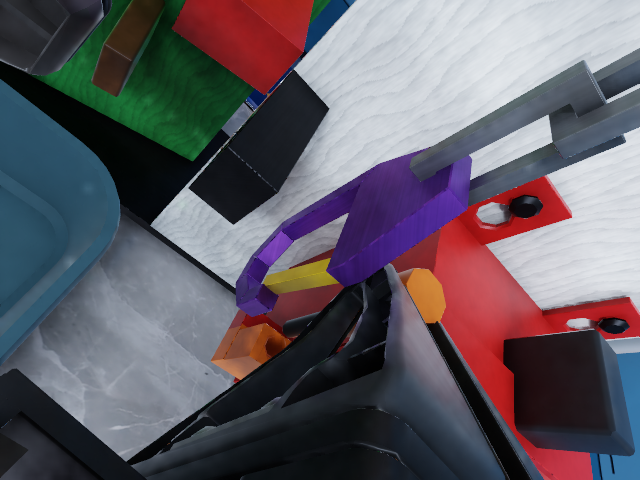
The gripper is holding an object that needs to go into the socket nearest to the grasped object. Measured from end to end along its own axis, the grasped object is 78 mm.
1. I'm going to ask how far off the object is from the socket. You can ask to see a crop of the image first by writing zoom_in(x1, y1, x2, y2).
zoom_in(230, 290, 330, 390)
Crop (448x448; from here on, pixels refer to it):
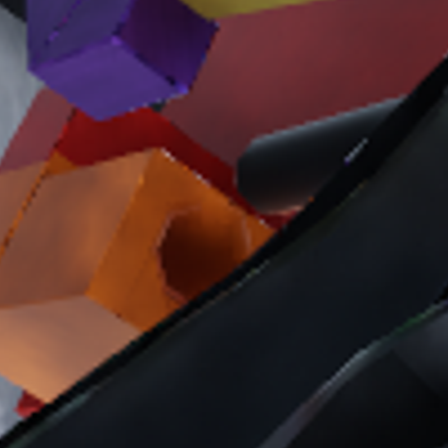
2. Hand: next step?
Tilt the object's tail end 6° away from the camera, pivoting on its leading end. Shift the object 5.9 mm down in the image. Then slide it straight in.
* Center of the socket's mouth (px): x=203, y=253
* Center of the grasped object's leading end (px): x=249, y=181
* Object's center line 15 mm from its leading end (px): x=331, y=160
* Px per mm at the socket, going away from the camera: 8.3
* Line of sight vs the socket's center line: 34°
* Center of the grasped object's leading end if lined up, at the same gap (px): x=262, y=242
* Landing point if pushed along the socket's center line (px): x=191, y=195
